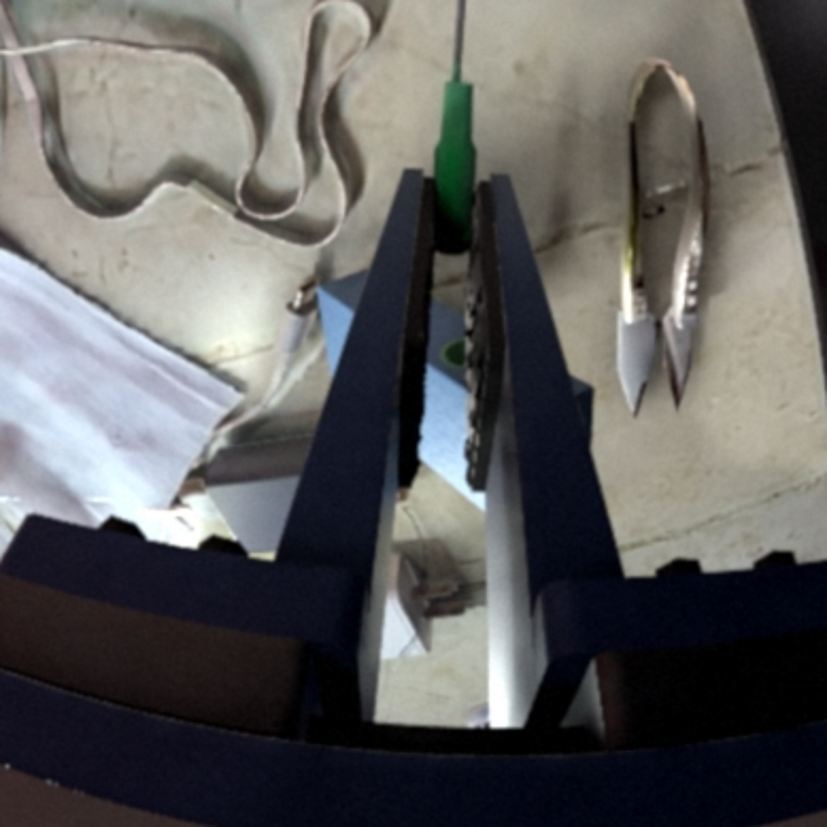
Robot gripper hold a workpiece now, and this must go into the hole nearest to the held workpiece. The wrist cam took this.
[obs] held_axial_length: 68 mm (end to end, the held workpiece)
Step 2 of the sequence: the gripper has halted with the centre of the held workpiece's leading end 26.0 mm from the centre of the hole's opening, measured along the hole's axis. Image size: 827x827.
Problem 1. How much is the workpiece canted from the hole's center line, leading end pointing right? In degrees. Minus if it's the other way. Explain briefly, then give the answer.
Leading end at [450, 250]
30 mm back along its center line: [458, 89]
If it were straight, that would be at [439, 90]
The difference has a component of 19.8 px right
At about 5.76 px/mm, that's 19.8 / 5.76 = 3.4 mm
Its back end leans asin(3.4 / 30) = 7° that way, so its leading end points left
=> -7
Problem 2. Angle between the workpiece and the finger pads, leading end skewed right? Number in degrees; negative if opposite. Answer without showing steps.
1
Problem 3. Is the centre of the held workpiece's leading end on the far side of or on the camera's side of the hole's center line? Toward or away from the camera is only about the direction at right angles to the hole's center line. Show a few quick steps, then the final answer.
Leading end at [450, 250], hole at [471, 352]
Gap along the axis ≈ 26.0 mm
Pushed straight in, it lands at [459, 368]
Its miss has a component of 14.3 px towards the camera
Scale that way ≈ 2.56 px/mm
Offset = 14.3 / 2.56 = 5.6 mm
=> camera's side
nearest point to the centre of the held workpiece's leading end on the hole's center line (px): [463, 238]
